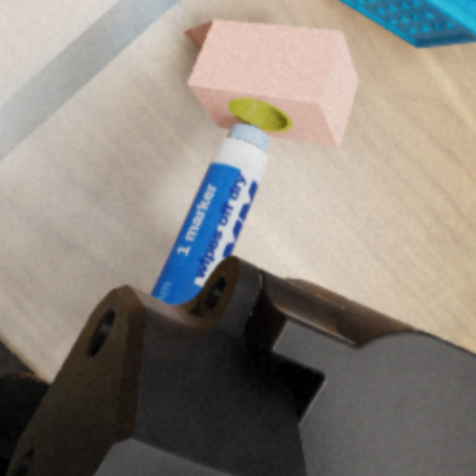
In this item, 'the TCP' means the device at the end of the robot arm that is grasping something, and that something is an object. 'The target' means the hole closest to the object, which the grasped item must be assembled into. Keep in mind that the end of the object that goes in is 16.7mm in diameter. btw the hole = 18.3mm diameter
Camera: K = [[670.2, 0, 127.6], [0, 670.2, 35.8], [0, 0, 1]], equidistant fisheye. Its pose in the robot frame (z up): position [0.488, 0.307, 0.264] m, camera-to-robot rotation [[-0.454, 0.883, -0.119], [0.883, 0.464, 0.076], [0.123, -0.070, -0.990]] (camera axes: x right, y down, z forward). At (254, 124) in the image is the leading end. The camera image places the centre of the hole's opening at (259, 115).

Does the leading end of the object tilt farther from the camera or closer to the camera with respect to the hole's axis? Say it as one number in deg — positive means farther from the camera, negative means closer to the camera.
1

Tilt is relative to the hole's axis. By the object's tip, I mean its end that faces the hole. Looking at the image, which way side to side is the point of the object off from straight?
Right

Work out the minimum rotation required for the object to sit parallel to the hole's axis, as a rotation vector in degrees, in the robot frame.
[-1, 0, 2]

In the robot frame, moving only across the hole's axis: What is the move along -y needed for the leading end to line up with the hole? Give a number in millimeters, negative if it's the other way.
0.1

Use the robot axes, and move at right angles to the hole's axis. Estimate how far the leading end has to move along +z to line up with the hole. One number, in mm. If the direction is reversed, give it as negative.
2.0

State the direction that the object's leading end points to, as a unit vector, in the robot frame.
[-0.95, 0.03, -0.32]

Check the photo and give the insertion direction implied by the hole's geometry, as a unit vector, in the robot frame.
[-0.95, 0.00, -0.32]

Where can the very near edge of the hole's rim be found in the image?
(264, 104)

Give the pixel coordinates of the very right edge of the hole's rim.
(287, 125)

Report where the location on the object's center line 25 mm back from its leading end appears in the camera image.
(225, 195)

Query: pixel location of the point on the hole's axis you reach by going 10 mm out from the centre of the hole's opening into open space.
(249, 143)

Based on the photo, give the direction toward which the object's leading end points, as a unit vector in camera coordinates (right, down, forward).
[0.42, -0.80, 0.43]

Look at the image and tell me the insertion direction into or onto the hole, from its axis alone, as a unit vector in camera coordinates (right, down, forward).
[0.39, -0.82, 0.43]

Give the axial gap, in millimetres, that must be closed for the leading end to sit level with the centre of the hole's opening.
2.8 mm

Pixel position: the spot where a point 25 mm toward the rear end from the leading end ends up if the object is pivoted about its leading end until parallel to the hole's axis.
(227, 196)

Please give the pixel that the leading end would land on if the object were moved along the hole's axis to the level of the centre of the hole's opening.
(257, 117)
